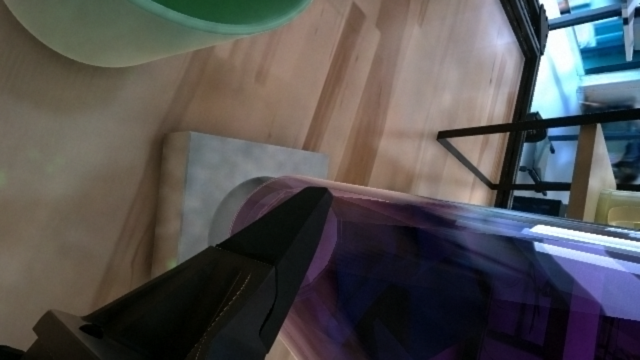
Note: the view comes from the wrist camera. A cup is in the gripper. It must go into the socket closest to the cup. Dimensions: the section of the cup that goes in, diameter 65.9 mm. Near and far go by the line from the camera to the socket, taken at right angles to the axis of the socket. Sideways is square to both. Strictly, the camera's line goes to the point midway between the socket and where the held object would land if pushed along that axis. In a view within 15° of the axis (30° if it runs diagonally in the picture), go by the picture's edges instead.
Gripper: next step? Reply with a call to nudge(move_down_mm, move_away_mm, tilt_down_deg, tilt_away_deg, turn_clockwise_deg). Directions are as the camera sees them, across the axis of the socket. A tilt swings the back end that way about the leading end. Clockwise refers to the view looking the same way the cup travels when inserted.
nudge(3.1, 7.6, -8, 2, 0)
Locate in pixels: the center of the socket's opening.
(263,233)
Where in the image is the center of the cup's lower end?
(284,234)
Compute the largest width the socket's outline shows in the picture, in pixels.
119 px
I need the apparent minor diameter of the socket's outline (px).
95 px
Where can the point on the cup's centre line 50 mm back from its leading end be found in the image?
(353,275)
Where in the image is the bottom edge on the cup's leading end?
(259,292)
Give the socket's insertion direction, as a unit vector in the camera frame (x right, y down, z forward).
[-0.68, -0.07, 0.73]
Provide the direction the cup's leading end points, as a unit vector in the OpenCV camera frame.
[-0.61, -0.19, 0.77]
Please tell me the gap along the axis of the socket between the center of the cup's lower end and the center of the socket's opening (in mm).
28.1 mm
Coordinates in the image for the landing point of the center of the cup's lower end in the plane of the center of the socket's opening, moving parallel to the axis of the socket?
(254,225)
